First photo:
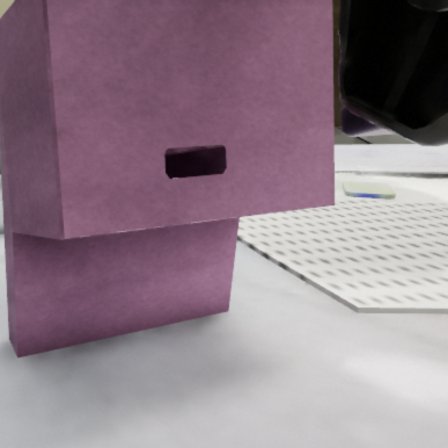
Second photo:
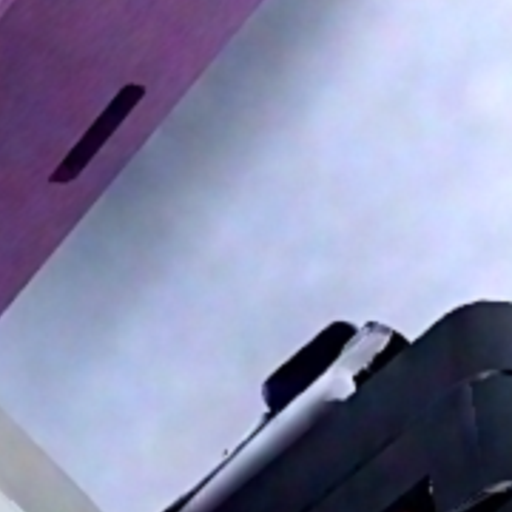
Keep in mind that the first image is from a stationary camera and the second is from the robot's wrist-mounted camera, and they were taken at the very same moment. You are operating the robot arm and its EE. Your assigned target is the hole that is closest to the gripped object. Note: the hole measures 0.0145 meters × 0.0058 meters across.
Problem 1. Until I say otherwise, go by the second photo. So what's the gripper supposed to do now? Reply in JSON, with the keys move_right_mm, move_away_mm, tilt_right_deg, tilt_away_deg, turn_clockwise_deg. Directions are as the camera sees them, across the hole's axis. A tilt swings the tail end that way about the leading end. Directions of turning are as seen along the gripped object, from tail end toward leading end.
{"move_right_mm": 0.0, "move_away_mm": 2.4, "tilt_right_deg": 9, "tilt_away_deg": 5, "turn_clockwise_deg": -1}
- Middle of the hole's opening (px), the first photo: [196, 161]
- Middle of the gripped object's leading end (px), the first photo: [374, 121]
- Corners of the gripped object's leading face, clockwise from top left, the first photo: [331, 108], [412, 103], [415, 133], [335, 139]
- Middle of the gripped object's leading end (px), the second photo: [303, 351]
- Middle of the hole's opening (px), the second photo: [98, 134]
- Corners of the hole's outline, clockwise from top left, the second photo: [126, 82], [151, 86], [71, 183], [44, 182]
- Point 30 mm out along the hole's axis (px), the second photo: [281, 327]
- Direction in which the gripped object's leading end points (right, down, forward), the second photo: [-0.54, -0.78, 0.31]
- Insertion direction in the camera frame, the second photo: [-0.67, -0.70, 0.23]
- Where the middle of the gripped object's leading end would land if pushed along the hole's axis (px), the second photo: [92, 128]
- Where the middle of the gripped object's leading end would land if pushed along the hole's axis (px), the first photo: [198, 149]
